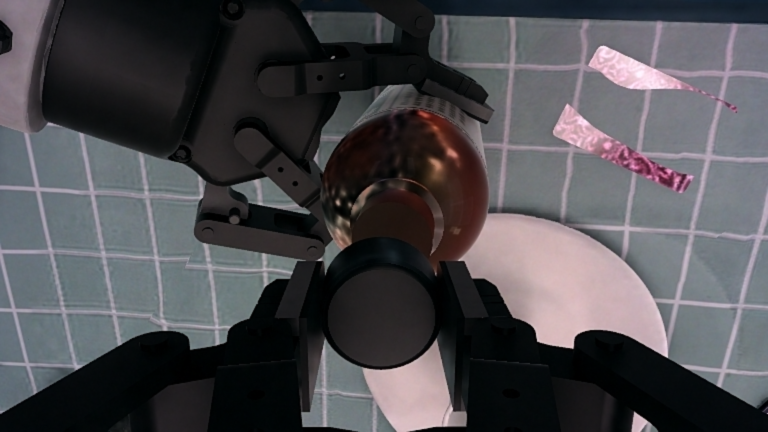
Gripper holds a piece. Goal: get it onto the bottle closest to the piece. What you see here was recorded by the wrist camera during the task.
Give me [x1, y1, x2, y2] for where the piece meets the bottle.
[260, 190, 490, 420]
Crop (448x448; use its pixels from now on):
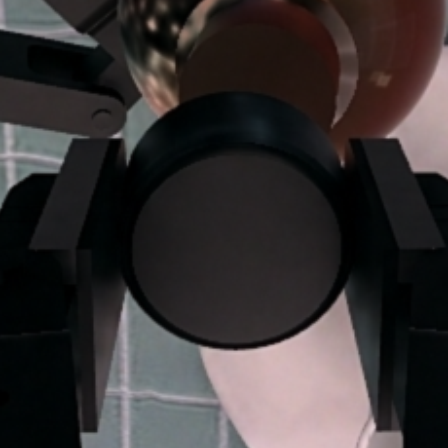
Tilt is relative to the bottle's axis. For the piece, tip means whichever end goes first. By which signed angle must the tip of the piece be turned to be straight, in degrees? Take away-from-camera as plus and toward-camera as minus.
-3°
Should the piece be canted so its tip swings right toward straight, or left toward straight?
Right
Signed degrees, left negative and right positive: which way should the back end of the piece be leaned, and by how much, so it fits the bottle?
-7°
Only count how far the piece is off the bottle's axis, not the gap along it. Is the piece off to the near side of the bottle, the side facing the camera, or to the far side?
far
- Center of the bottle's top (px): (256, 99)
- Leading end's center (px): (234, 194)
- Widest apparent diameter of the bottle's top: 160 px
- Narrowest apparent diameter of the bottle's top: 147 px
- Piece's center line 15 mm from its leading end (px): (236, 245)
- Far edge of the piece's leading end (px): (208, 290)
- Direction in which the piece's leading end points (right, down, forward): [-0.02, -0.31, 0.95]
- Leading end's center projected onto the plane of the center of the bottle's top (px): (254, 123)
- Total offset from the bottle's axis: 4.1 mm
